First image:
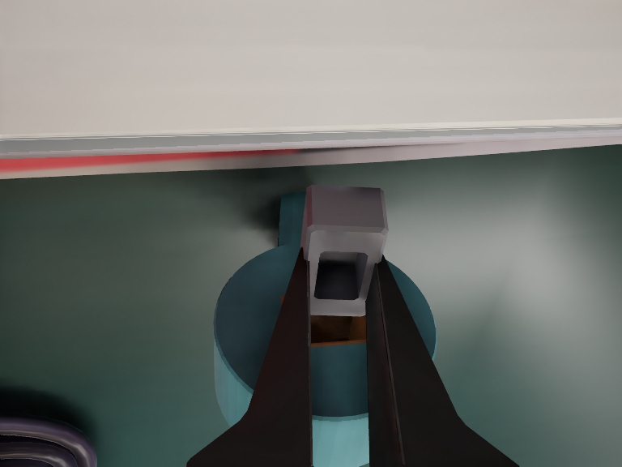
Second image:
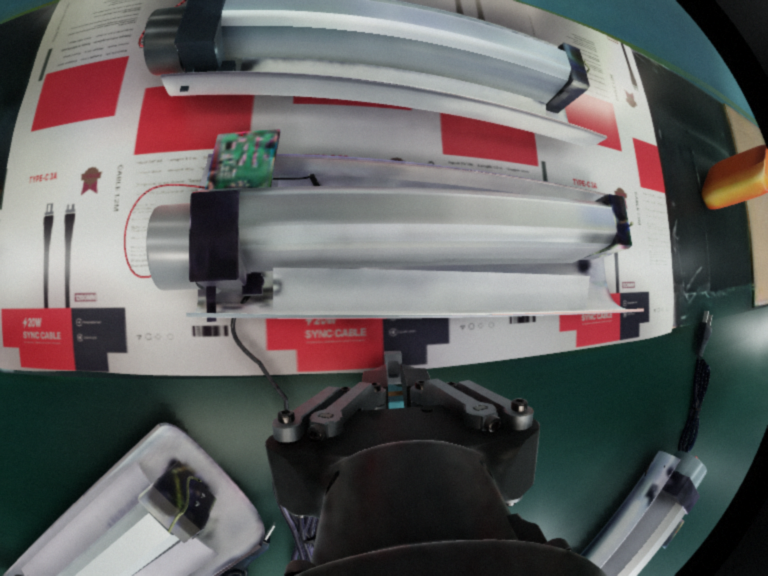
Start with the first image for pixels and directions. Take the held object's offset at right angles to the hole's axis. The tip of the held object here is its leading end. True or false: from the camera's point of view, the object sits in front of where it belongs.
True

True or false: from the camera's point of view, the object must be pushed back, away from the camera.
True

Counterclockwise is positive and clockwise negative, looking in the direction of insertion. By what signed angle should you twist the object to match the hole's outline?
+7°

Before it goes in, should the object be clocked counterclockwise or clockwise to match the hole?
counterclockwise

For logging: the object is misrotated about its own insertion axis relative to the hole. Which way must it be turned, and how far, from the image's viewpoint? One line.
counterclockwise 7 degrees

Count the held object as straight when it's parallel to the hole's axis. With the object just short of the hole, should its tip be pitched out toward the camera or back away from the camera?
Out toward the camera

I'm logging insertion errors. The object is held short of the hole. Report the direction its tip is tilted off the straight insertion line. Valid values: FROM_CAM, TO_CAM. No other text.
FROM_CAM

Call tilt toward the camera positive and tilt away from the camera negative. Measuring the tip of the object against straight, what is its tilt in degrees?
-4°
